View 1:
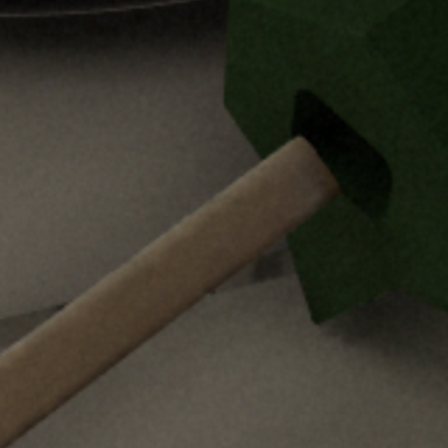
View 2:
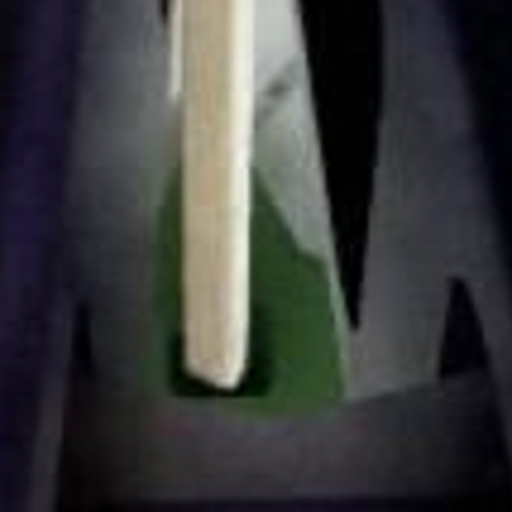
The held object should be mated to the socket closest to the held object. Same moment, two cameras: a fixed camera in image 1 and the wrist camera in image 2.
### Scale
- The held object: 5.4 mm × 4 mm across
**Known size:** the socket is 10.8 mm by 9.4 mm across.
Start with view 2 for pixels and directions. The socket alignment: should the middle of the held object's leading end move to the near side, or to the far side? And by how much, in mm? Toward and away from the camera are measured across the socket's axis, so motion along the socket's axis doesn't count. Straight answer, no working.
far side, 3.0 mm
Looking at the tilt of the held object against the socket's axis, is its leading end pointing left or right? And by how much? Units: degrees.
left, 0.2°
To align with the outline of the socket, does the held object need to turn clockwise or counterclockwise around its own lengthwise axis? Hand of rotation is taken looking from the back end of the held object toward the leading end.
counterclockwise
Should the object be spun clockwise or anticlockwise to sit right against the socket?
anticlockwise
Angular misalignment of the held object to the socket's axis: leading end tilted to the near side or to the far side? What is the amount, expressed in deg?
far side, 2.0°
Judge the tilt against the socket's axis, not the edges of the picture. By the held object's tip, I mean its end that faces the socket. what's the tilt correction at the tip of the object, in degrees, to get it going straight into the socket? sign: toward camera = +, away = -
+2.0°
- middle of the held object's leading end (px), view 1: [313, 168]
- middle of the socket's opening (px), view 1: [340, 155]
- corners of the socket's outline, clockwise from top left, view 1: [297, 78], [396, 167], [383, 230], [289, 144]
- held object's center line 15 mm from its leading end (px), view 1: [165, 279]
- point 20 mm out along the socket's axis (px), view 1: [148, 304]
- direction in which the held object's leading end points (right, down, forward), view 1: [0.73, -0.55, 0.41]
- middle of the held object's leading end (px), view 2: [215, 362]
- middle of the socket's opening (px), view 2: [221, 350]
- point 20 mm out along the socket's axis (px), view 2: [221, 248]
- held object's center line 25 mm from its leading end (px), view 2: [216, 238]
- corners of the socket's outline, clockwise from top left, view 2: [165, 306], [272, 302], [278, 395], [168, 400]
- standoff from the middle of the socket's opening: 3.9 mm
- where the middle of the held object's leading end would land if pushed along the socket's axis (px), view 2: [215, 381]
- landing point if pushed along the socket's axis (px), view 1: [350, 140]
